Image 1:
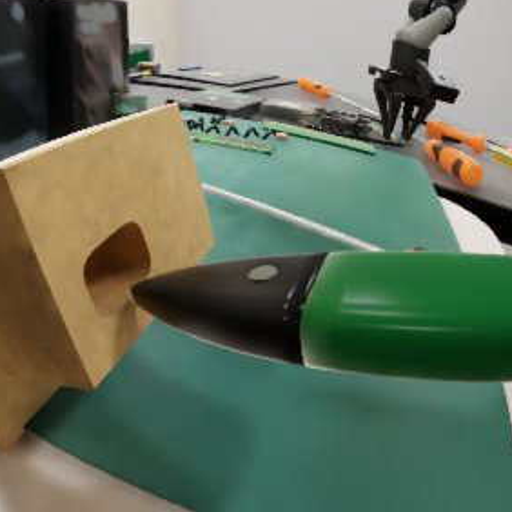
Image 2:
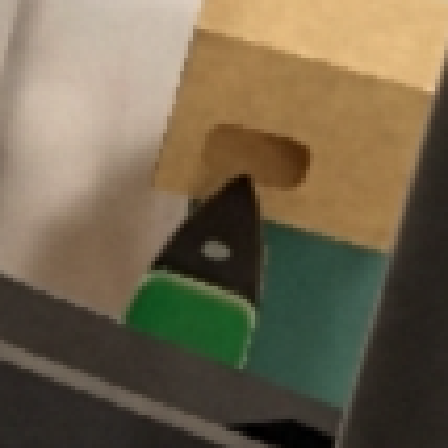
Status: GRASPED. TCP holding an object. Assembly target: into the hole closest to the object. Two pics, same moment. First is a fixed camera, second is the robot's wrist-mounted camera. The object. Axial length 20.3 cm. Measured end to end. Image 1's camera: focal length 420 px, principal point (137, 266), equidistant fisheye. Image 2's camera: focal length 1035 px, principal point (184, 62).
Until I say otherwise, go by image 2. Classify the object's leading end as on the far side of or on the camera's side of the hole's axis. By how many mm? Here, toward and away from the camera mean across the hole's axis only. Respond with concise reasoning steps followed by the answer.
Image 2: leading end at (245, 179), hole at (256, 157)
Image 1: leading end at (132, 293), hole at (120, 267)
Let g be the gap along the axis, d the offset away from image 2's camera, and s the offset to the right in image 2
s ≈ -1.3 mm
In image 2 it looks 5.0 mm out along the axis: 0.61 g + 0.8 d = 5.0
In image 1 it looks 5.3 mm across the axis (down is positive): 0.84 d - 0.55 s = 5.3
Solving: g = 1.0 mm, d = 5.5 mm
Final answer: 5.5 mm to the far side

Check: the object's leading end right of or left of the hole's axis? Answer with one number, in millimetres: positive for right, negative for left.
-1.3

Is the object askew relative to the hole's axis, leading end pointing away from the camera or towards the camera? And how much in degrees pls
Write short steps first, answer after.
Leading end at (245, 179)
30 mm back along its center line: (208, 275)
If it were straight, that would be at (229, 280)
The difference has a component of 1.2 px towards the camera
At about 3.99 px/mm, that's 1.2 / 3.99 = 0.3 mm
Its tail end leans asin(0.3 / 30) = 1° that way, so its leading end points away from the camera
Final answer: 1 degree away

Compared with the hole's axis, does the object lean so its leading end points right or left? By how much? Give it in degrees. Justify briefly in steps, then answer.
Leading end at (245, 179)
30 mm back along its center line: (208, 275)
If it were straight, that would be at (229, 280)
The difference has a component of 21.1 px left
At about 5.5 px/mm, that's 21.1 / 5.5 = 3.8 mm
Its tail end leans asin(3.8 / 30) = 7° that way, so its leading end points right
Final answer: 7 degrees right

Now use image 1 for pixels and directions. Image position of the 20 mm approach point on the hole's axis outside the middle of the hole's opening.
(214, 261)

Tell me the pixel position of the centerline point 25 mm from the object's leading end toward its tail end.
(246, 301)

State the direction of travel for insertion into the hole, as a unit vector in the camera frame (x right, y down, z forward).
[-0.82, 0.05, 0.56]

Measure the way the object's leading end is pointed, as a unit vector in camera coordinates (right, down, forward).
[-0.76, -0.02, 0.65]

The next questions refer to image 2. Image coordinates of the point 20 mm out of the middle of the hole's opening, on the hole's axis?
(246, 220)

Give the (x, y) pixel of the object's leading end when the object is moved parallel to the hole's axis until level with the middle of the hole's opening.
(246, 176)

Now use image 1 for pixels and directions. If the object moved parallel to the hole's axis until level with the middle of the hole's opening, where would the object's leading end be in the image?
(127, 293)

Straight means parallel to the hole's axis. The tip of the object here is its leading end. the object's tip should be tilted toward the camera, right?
yes
